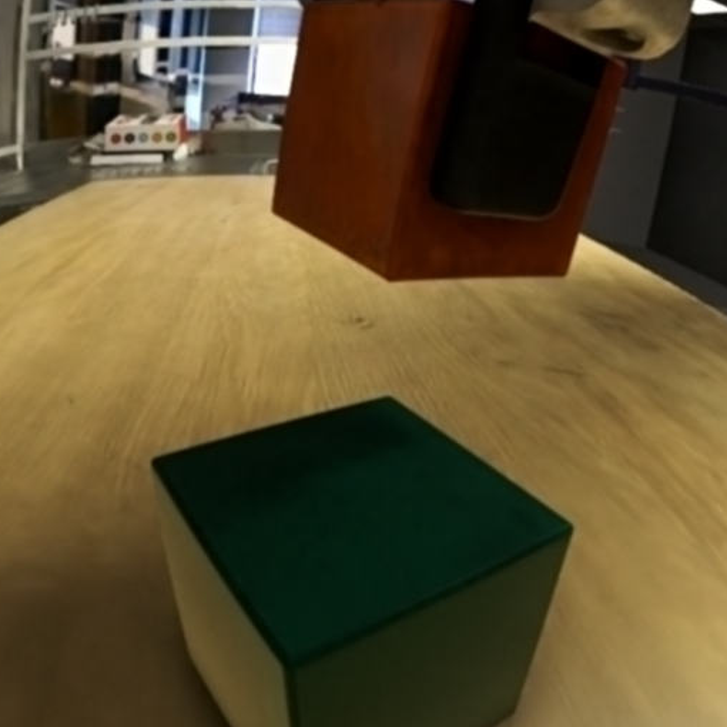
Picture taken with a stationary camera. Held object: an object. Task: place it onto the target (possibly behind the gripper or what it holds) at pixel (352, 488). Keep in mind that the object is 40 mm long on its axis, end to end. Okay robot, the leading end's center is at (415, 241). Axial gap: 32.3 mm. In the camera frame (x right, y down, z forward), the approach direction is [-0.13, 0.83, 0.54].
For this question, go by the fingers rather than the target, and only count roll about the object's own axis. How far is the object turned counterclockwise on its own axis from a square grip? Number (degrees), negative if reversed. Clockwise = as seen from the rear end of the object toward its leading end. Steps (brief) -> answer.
Across its leading end, its midline runs from (318, 243) to (494, 242)
Square in the fingers, that would run from (319, 243) to (493, 242)
So it's rolled about 1° clockwise
Answer: -1

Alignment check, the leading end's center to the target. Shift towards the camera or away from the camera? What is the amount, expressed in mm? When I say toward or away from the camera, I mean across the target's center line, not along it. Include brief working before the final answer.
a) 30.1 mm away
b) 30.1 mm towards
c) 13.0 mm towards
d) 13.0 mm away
Leading end at (415, 241), target at (352, 488)
Gap along the axis ≈ 32.3 mm
Pushed straight on, it lands at (398, 404)
Its miss has a component of 86.8 px away from the camera
Scale that way ≈ 2.88 px/mm
Offset = 86.8 / 2.88 = 30.1 mm
Answer: b

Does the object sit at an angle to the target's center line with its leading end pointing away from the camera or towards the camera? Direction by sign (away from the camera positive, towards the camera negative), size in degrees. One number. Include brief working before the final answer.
If it were straight, the object would be seen about 79° from end-on
It's seen about 76° from end-on
Its rear end leans 79 - 76 = 3° towards the camera, so its leading end points away from the camera
Answer: 3
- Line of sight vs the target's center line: 55°
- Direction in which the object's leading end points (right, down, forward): [-0.21, 0.80, 0.57]
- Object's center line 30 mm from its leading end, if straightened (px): (437, 73)
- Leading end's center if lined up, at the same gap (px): (366, 282)
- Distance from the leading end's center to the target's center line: 30.9 mm
